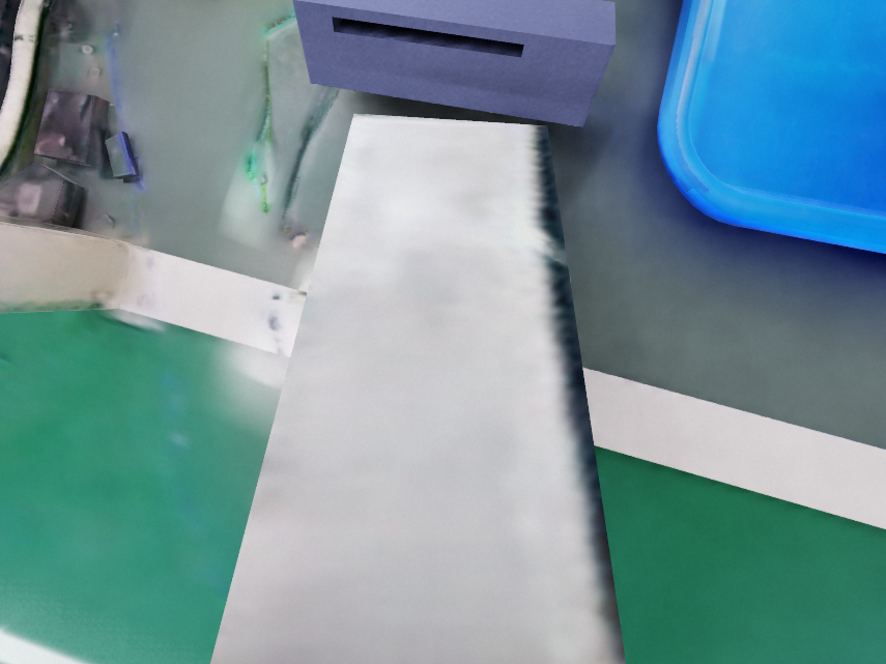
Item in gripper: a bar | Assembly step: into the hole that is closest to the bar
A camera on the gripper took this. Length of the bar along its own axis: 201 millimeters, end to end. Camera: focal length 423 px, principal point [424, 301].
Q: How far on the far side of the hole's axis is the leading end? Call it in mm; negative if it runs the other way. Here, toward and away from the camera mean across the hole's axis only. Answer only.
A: 13.6
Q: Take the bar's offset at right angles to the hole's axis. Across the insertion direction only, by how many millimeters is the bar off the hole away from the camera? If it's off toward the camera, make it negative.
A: +13.6 mm
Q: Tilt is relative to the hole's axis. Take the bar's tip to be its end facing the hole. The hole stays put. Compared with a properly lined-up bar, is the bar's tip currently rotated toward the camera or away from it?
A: The tip is rotated 4° away from the camera.
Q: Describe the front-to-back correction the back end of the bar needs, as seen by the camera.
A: Leaning away from the camera
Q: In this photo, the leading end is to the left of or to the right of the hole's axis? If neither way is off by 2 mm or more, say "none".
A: Right
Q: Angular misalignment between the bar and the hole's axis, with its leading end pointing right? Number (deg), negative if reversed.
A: -8
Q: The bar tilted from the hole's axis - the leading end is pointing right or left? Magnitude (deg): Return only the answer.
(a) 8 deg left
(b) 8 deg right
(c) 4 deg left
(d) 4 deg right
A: a
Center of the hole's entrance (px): [425, 38]
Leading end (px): [450, 125]
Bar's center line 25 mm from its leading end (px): [447, 165]
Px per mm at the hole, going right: 2.5
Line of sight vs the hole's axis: 29 deg
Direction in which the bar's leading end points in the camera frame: [0.07, -0.84, 0.54]
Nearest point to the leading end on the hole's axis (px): [410, 74]
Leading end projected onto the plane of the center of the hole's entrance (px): [461, 88]
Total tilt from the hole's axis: 9 deg
